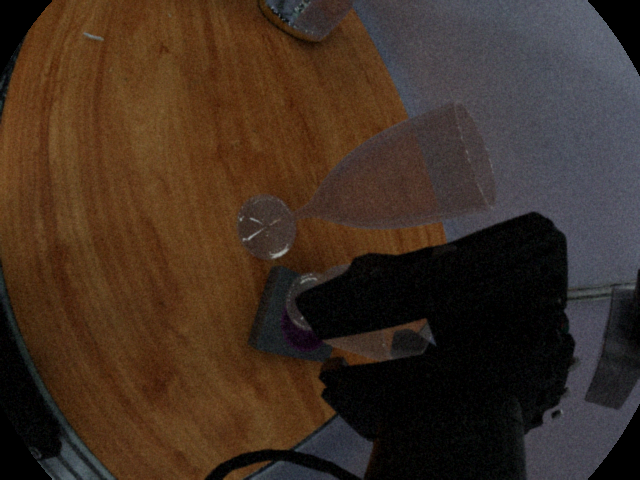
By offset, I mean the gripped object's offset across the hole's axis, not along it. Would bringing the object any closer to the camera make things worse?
Yes
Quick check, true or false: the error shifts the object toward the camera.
True
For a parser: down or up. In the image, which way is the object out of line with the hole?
up
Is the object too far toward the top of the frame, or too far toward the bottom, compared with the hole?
Too far toward the top
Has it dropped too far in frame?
No
